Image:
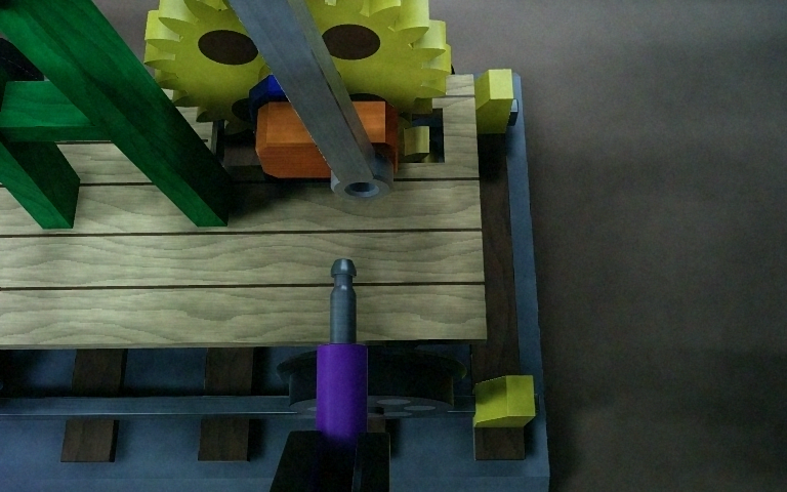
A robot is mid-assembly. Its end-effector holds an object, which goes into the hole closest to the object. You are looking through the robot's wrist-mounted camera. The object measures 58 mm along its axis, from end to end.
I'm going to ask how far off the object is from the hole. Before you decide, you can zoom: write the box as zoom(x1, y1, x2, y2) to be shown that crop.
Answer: zoom(210, 120, 460, 370)
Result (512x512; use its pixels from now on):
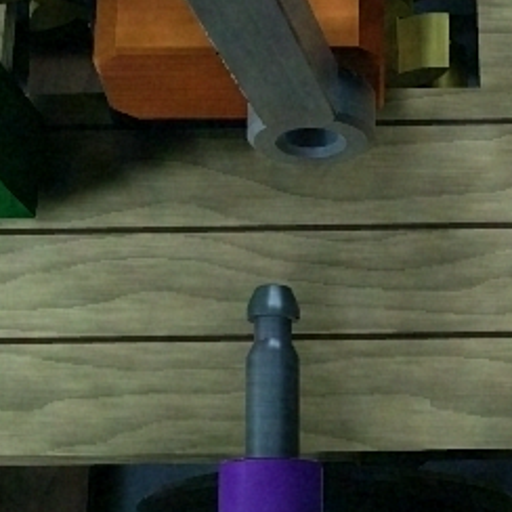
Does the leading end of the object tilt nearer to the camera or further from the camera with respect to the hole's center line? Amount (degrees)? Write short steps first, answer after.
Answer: Leading end at [273, 288]
20 mm back along its center line: [271, 466]
If it were straight, that would be at [270, 463]
The difference has a component of 3.8 px further from the camera
At about 1.92 px/mm, that's 3.8 / 1.92 = 2.0 mm
Its rear end leans asin(2.0 / 20) = 6° that way, so its leading end points nearer to the camera
Answer: 6 deg nearer
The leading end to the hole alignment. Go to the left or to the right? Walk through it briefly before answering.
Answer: Leading end at [273, 288], hole at [310, 142]
Gap along the axis ≈ 18.1 mm
Pushed straight in, it lands at [275, 141]
Its miss has a component of 35.4 px to the left
Scale that way ≈ 8.57 px/mm
Offset = 35.4 / 8.57 = 4.1 mm
Answer: Right
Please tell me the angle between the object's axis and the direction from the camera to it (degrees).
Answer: 77
